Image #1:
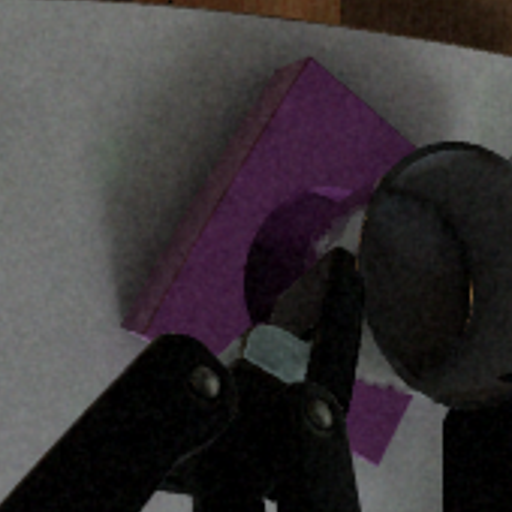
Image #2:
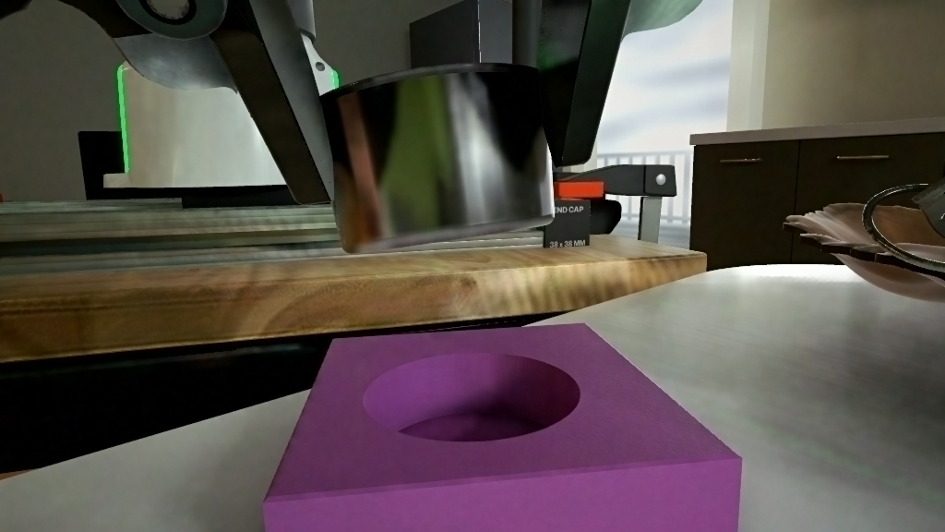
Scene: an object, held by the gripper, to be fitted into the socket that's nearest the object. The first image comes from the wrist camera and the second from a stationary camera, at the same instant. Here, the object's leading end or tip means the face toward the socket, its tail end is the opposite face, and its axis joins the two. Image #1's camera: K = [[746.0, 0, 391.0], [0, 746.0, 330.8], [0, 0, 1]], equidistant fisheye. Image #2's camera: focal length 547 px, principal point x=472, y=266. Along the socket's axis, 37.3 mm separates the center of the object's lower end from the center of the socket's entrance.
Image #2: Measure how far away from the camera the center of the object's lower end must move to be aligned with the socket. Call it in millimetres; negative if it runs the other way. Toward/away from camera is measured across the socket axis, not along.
2.4
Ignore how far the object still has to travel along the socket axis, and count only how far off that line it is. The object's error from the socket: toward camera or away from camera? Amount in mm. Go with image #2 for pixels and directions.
Toward camera, 2.4 mm.
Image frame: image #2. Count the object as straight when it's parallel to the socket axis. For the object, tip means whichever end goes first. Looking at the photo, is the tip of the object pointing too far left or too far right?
It's pointing too far right.
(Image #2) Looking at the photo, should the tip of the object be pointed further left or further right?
It should be pointed further left.
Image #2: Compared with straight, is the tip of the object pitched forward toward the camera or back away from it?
The tip is pitched forward toward the camera.
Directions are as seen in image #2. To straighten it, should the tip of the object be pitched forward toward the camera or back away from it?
The tip should be pitched back away from the camera.
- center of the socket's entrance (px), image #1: x=329, y=280
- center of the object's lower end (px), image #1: x=391, y=287
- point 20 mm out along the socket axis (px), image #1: x=368, y=284
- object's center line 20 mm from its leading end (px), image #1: x=442, y=278
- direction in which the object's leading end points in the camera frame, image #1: [-0.55, 0.04, 0.84]
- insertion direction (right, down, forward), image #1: [-0.57, -0.11, 0.81]
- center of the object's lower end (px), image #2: x=450, y=239
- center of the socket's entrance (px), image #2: x=471, y=388
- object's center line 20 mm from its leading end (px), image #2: x=437, y=151
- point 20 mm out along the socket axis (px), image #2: x=469, y=309
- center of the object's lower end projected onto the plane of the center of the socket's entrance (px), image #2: x=455, y=393
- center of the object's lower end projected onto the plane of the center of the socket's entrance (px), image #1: x=315, y=278
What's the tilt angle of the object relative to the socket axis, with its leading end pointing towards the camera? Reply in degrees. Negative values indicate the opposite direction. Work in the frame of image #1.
-2
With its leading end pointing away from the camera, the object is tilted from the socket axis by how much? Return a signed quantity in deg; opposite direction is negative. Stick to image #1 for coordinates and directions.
2
